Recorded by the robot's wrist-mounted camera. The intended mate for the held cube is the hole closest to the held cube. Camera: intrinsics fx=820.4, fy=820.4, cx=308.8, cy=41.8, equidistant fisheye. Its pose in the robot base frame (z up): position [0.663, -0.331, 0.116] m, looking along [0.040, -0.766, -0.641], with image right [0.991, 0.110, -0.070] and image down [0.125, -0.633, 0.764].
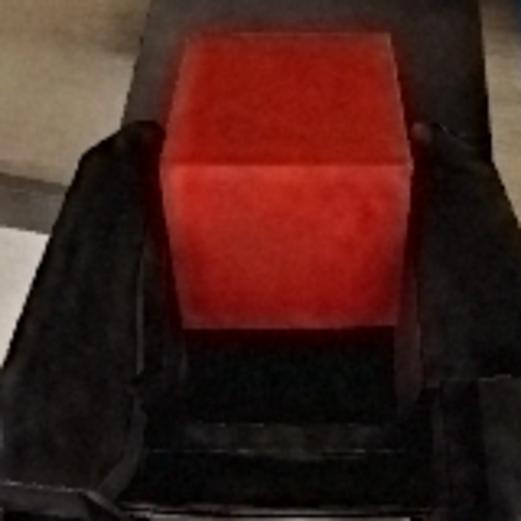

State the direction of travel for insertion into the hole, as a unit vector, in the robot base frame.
[0.14, -0.99, 0.00]
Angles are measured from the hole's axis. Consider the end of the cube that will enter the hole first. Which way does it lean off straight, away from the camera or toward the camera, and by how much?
Toward the camera, 19°
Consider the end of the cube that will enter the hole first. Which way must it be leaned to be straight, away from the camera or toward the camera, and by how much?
Away from the camera, 19°
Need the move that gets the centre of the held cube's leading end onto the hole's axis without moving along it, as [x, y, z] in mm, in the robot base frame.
[-7.5, -1.1, 1.2]
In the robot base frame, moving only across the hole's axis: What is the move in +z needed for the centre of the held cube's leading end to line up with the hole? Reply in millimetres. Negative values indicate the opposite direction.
+1
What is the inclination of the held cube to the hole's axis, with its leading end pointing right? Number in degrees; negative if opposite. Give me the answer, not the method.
-4
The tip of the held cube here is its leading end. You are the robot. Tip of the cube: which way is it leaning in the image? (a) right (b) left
b
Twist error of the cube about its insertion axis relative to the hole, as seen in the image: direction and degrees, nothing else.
counterclockwise 5°
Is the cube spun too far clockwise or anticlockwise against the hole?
anticlockwise
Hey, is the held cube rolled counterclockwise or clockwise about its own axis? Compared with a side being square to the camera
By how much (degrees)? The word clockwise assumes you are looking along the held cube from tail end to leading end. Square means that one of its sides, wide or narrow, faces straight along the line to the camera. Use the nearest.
clockwise, 3°
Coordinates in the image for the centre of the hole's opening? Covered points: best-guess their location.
[242, 276]
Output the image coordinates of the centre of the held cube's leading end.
[289, 252]
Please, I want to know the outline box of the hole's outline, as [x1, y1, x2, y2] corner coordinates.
[117, 177, 357, 387]
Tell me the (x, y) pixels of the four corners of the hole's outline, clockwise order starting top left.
[152, 177], [357, 186], [349, 387], [117, 369]
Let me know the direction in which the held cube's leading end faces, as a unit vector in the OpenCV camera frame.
[0.03, 0.86, 0.51]
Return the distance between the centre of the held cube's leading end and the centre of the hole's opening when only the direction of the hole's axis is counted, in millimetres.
7 mm
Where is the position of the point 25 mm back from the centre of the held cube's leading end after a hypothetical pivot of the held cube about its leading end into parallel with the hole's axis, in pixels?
[278, 164]
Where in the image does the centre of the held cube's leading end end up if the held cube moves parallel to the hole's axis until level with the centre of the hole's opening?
[291, 272]
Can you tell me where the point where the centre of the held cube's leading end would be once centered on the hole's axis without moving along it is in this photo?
[237, 257]
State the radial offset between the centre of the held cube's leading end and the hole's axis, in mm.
8 mm
